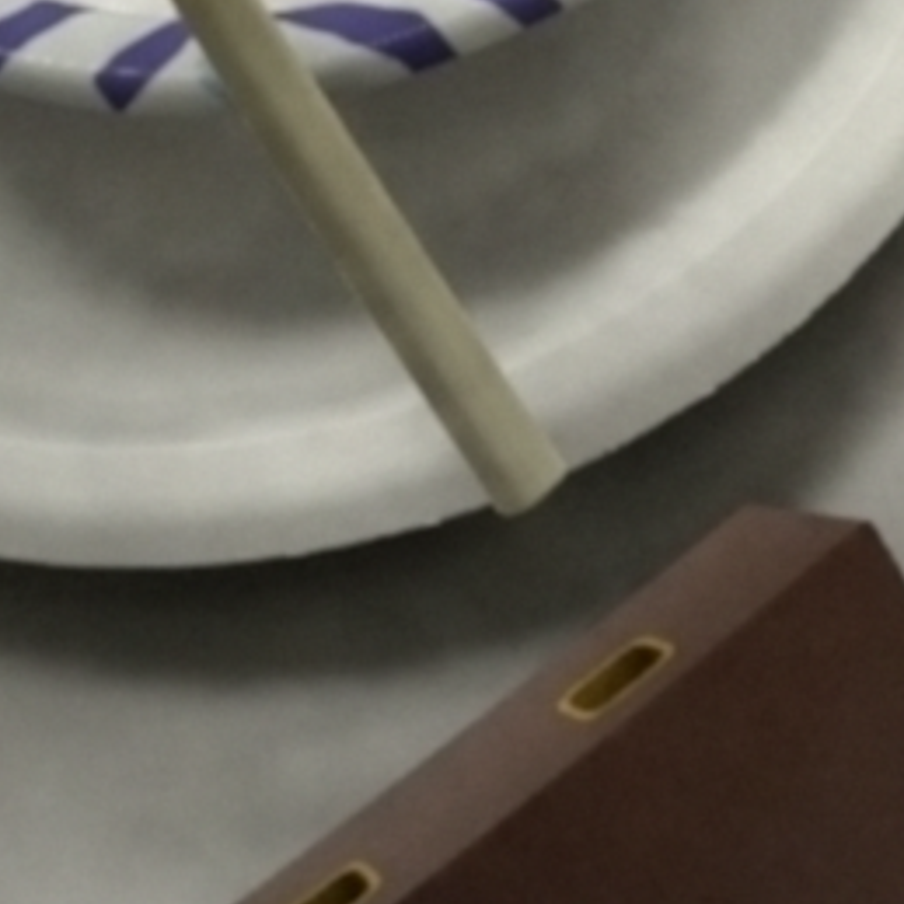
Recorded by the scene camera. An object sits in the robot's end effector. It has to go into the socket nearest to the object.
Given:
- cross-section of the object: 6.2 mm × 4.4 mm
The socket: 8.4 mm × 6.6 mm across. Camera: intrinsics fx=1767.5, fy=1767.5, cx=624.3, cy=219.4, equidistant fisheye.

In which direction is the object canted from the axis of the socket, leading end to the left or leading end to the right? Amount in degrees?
1° right
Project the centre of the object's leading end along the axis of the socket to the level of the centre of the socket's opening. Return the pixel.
(633, 644)
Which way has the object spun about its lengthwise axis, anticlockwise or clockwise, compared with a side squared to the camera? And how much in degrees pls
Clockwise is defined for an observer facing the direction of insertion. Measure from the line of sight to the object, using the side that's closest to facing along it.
36° anticlockwise
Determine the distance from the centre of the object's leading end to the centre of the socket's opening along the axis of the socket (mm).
15.7
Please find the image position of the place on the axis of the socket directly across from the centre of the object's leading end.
(513, 523)
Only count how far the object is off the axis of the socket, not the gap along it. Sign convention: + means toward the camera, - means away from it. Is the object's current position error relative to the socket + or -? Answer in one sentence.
The error is -.
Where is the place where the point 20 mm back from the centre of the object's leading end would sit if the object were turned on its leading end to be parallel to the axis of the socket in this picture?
(403, 288)
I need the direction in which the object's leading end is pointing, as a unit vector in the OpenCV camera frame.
[0.52, 0.84, 0.16]
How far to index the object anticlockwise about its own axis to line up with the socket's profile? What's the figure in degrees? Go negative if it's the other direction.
-20
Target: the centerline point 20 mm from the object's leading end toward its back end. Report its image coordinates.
(400, 290)
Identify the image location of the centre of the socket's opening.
(615, 677)
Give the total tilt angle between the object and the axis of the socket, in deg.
1
